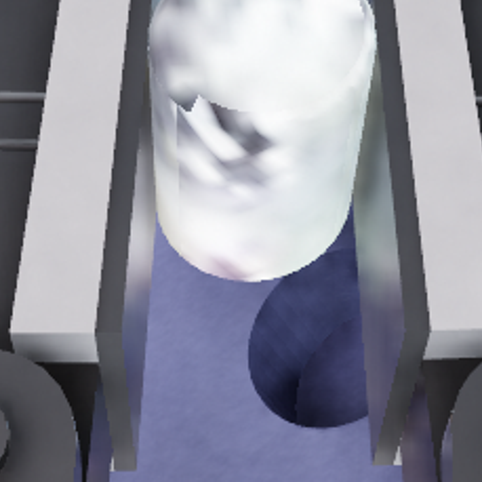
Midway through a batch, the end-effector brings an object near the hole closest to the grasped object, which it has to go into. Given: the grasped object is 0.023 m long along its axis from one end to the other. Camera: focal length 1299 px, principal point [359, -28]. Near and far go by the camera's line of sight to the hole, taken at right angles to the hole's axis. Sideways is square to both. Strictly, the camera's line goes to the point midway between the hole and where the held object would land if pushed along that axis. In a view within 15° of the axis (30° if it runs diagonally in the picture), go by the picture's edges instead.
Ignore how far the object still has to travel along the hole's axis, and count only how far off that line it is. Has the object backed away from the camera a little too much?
Yes
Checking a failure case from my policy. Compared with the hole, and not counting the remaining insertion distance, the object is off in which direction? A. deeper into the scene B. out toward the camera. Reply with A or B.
A
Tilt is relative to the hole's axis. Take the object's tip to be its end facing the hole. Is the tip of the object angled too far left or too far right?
Too far left
